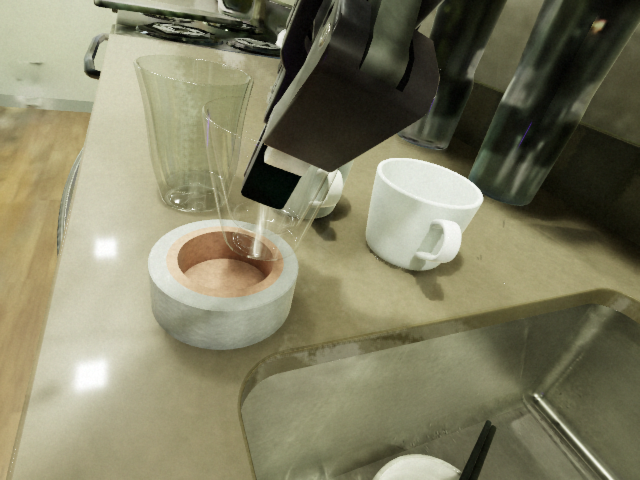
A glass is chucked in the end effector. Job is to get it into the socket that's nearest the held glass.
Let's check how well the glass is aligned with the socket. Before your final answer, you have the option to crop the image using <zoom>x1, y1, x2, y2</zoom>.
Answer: <zoom>130, 100, 370, 340</zoom>
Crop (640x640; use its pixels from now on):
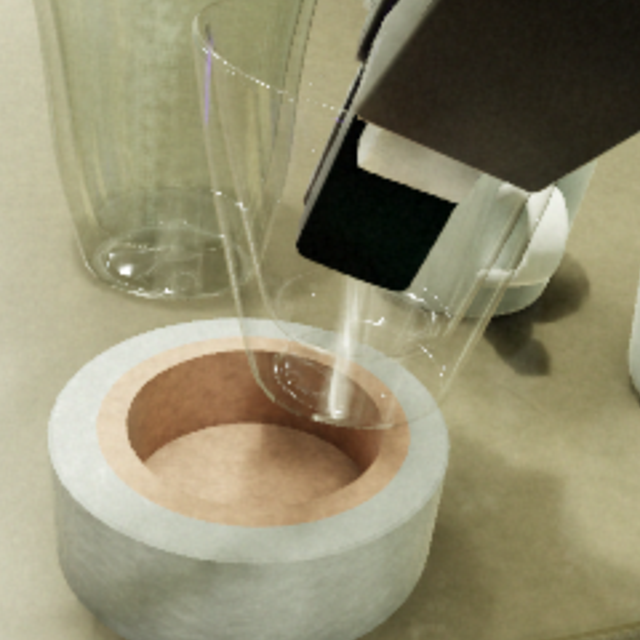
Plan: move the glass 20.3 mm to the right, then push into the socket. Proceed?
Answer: Not yet. That move goes the wrong way. Move the glass 20.3 mm to the left. Then push it straight in.
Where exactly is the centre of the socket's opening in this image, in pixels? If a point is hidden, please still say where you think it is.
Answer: (259, 420)
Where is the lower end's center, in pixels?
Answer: (352, 371)
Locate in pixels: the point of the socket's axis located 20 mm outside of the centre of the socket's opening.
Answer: (264, 351)
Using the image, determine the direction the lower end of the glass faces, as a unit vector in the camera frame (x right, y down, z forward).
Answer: [-0.19, 0.81, 0.55]
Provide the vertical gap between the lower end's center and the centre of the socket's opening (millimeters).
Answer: 16.6 mm
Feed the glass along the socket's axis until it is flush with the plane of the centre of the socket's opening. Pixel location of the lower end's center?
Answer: (345, 426)
